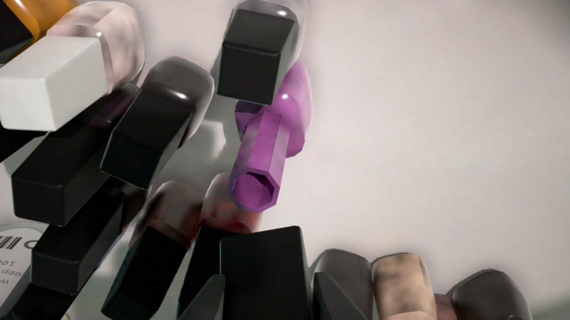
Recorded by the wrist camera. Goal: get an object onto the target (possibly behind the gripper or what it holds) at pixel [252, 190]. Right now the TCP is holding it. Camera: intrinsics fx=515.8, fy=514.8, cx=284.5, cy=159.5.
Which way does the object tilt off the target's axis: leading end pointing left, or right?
Left
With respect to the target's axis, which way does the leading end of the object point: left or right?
Left
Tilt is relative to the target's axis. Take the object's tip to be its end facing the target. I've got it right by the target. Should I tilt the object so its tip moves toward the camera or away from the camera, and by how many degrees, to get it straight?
Tip toward the camera, 4°
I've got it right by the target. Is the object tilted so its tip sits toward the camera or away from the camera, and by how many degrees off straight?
Tip away from the camera, 4°
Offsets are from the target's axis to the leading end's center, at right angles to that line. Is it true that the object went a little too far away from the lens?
Yes
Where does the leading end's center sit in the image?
(266, 263)
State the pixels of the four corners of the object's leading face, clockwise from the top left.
(218, 238), (300, 224), (311, 287), (235, 300)
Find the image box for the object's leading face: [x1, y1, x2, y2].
[218, 224, 311, 300]
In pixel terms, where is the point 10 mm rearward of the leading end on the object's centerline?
(268, 292)
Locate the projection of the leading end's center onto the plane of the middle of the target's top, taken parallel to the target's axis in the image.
(276, 211)
